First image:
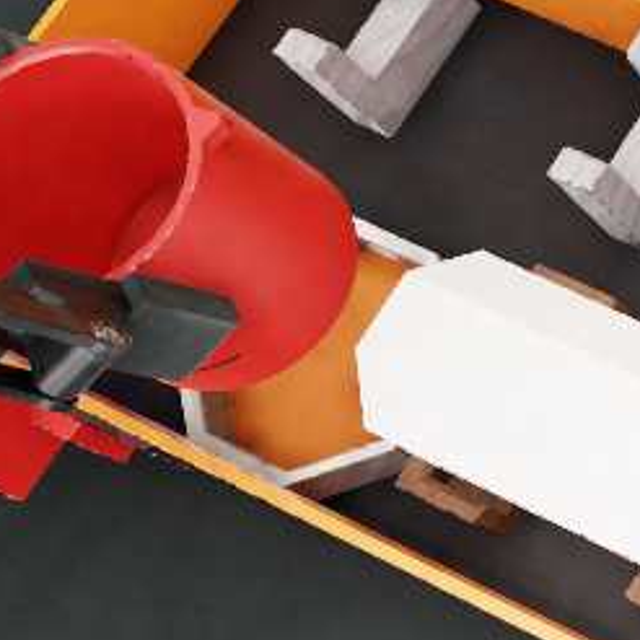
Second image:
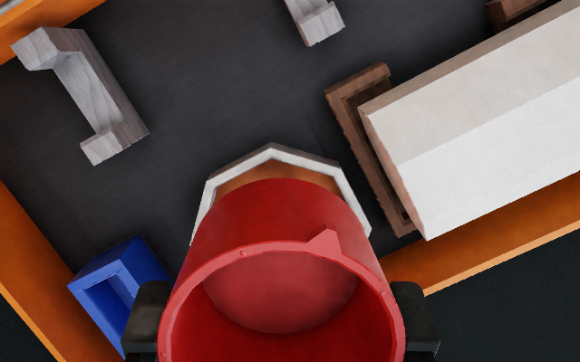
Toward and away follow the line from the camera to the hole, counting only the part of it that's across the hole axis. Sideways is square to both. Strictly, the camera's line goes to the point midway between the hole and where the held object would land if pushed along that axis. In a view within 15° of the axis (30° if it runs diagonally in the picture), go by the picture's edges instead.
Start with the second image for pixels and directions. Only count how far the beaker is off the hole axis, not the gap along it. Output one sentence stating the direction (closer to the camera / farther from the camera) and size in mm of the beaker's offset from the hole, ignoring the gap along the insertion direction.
The beaker is 6 mm closer to the camera.
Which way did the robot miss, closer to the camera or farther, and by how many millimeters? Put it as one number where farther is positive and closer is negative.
-6 mm
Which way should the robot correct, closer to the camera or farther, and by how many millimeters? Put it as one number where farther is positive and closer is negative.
+6 mm
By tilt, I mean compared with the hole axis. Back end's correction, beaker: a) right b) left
b
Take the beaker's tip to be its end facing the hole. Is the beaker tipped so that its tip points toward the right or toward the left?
Its tip points toward the left.
